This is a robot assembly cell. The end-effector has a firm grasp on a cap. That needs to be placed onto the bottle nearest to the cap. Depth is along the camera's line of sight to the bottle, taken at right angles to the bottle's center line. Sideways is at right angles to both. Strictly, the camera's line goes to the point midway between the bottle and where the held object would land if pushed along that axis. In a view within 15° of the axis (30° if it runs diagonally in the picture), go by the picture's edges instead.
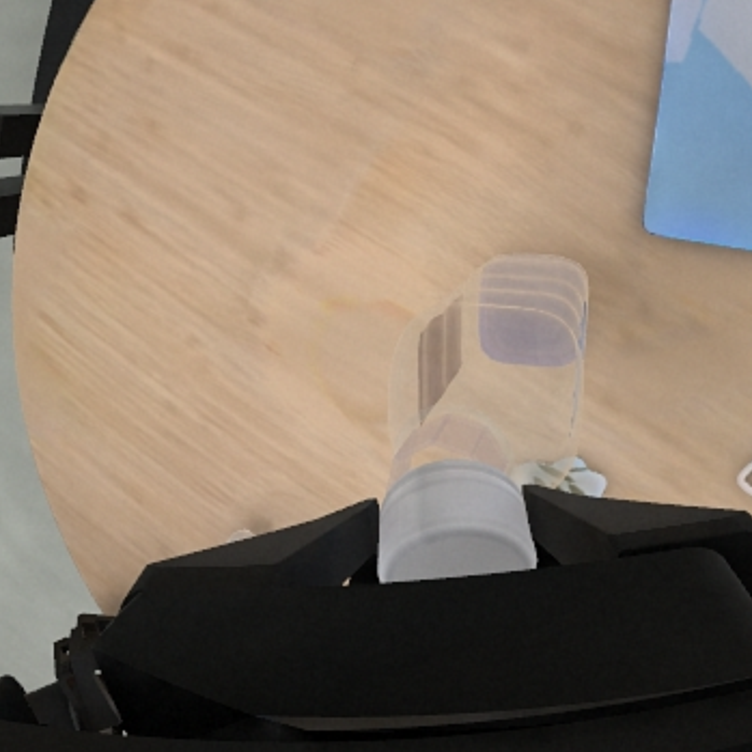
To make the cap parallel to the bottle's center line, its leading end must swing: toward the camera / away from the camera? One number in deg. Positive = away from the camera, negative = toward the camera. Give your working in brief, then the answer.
Leading end at (452, 507)
10 mm back along its center line: (455, 540)
If it were straight, that would be at (441, 530)
The difference has a component of 5.1 px away from the camera
At about 3.87 px/mm, that's 5.1 / 3.87 = 1.3 mm
Its tail end leans asin(1.3 / 10) = 7° that way, so its leading end points toward the camera
So: 7

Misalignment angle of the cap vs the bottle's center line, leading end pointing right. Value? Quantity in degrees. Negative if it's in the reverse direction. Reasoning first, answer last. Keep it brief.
Leading end at (452, 507)
10 mm back along its center line: (455, 540)
If it were straight, that would be at (441, 530)
The difference has a component of 16.5 px right
At about 4.69 px/mm, that's 16.5 / 4.69 = 3.5 mm
Its tail end leans asin(3.5 / 10) = 20° that way, so its leading end points left
So: -20

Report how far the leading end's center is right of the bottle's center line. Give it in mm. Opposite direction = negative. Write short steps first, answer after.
Leading end at (452, 507), bottle at (439, 493)
Gap along the axis ≈ 6.0 mm
Pushed straight on, it lands at (458, 495)
Its miss has a component of 17.5 px right
Scale that way ≈ 4.29 px/mm
Offset = 17.5 / 4.29 = 4.1 mm
So: 4.1

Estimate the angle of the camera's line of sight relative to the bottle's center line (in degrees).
31°

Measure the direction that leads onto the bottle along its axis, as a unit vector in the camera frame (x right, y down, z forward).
[0.20, -0.29, 0.94]

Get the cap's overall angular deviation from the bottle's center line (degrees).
22°
